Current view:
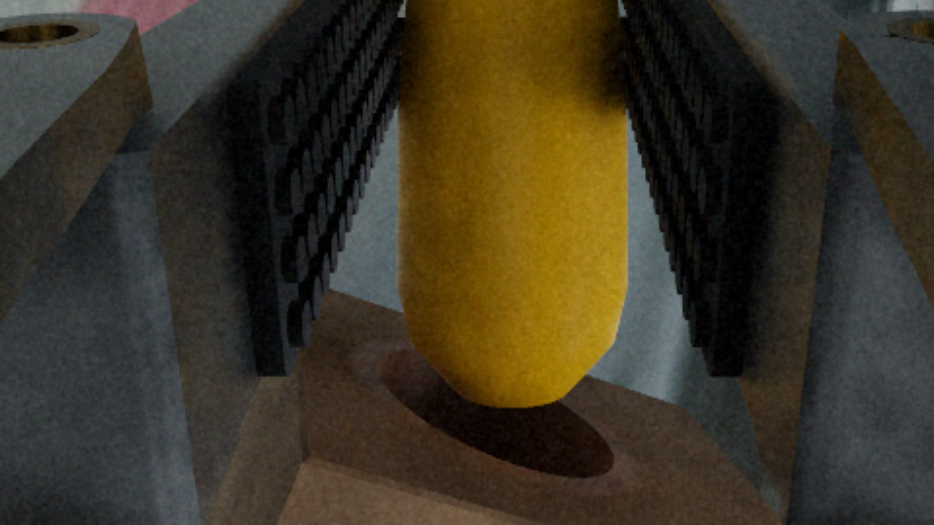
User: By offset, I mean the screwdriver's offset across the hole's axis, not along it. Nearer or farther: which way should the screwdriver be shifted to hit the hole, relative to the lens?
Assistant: Farther

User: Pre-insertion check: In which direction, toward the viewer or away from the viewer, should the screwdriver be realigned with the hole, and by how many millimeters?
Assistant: Away from the viewer, 4.0 mm

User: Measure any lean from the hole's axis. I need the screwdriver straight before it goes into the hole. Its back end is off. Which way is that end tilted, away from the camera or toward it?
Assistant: Toward the camera.

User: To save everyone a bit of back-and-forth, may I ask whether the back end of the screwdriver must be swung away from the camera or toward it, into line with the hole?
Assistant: Away

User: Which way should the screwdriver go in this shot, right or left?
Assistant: It should go left.

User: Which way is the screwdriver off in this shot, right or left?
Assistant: It's off to the right.

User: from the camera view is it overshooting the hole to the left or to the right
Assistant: to the right

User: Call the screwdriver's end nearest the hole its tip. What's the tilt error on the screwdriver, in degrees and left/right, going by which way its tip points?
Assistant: 23° right

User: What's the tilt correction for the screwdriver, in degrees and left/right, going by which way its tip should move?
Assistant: 23° left
